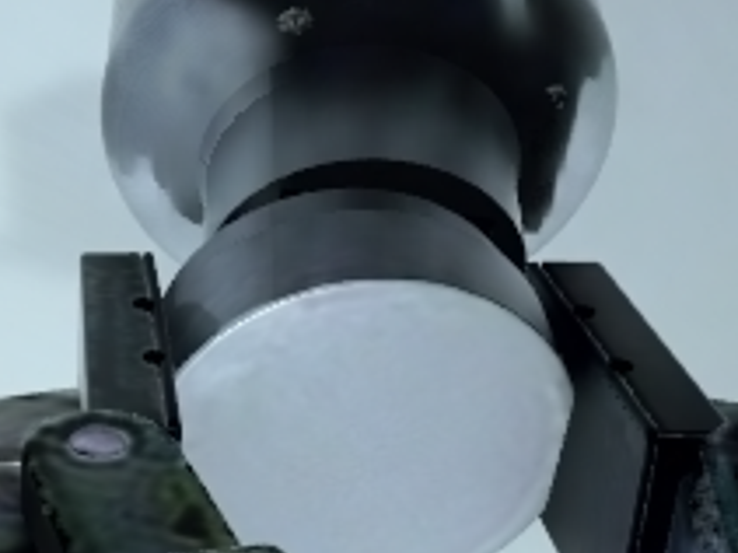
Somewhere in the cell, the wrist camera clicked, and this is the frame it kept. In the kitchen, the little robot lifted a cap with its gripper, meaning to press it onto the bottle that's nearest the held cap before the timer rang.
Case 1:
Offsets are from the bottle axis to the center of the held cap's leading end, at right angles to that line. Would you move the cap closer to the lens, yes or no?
Yes
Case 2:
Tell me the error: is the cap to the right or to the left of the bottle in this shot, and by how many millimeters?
To the left, 3 millimeters
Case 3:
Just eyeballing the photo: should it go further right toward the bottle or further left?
It should go further right.
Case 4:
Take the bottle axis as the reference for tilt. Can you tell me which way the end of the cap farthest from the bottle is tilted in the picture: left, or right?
Right
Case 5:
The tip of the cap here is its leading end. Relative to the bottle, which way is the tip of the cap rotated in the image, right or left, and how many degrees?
Left, 6.4 degrees
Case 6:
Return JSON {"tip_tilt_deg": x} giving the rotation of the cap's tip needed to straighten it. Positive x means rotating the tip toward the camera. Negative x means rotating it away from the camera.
{"tip_tilt_deg": 8.4}
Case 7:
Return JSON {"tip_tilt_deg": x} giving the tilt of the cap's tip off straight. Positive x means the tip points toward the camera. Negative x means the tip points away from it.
{"tip_tilt_deg": -8.4}
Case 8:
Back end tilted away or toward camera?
toward
